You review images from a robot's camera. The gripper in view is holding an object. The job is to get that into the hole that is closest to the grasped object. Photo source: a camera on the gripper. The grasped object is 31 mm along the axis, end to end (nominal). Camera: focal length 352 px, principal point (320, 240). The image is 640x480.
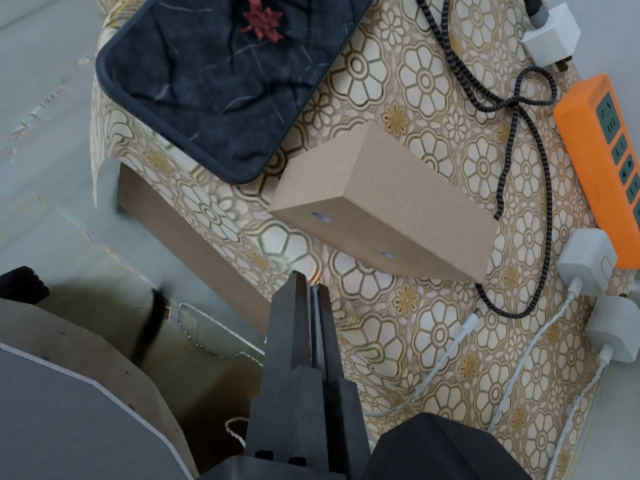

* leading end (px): (299, 272)
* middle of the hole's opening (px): (321, 217)
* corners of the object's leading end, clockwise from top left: (291, 268), (293, 269), (306, 275), (304, 275)
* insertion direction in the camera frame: [0.35, -0.91, 0.23]
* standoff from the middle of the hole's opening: 24 mm
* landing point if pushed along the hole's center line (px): (320, 219)

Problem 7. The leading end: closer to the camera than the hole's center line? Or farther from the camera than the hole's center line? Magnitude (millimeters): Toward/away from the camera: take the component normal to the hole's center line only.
farther, 3 mm

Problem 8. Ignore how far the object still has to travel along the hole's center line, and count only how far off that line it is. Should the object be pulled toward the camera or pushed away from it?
pulled

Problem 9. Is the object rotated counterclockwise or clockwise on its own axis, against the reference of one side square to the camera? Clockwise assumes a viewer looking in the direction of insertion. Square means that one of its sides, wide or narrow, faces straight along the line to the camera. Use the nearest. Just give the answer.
clockwise
